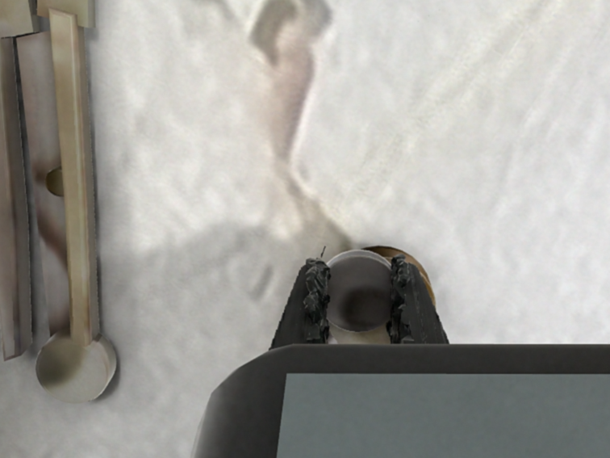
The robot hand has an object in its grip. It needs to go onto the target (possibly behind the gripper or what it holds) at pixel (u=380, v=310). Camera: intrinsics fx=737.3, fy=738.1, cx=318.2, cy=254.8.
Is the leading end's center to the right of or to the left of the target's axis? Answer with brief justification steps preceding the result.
Leading end at (358, 287), target at (380, 310)
Gap along the axis ≈ 1.3 mm
Pushed straight on, it lands at (358, 285)
Its miss has a component of 19.5 px to the left
Scale that way ≈ 4.75 px/mm
Offset = 19.5 / 4.75 = 4.1 mm
Answer: left

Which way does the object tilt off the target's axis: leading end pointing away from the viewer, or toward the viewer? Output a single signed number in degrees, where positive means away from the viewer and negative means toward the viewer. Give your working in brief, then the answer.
Leading end at (358, 287)
10 mm back along its center line: (358, 307)
If it were straight, that would be at (359, 305)
The difference has a component of 1.5 px away from the viewer
At about 4.74 px/mm, that's 1.5 / 4.74 = 0.3 mm
Its tail end leans asin(0.3 / 10) = 2° that way, so its leading end points toward the viewer
Answer: -2

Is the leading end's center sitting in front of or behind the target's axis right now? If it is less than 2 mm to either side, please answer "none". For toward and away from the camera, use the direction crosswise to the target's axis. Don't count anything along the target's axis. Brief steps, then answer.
Leading end at (358, 287), target at (380, 310)
Gap along the axis ≈ 1.3 mm
Pushed straight on, it lands at (358, 285)
Its miss has a component of 27.8 px toward the viewer
Scale that way ≈ 4.41 px/mm
Offset = 27.8 / 4.41 = 6.3 mm
Answer: in front
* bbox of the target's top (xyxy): [325, 258, 436, 360]
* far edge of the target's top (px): (385, 361)
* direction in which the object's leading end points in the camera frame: [0.04, -0.35, 0.94]
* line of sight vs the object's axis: 23 degrees
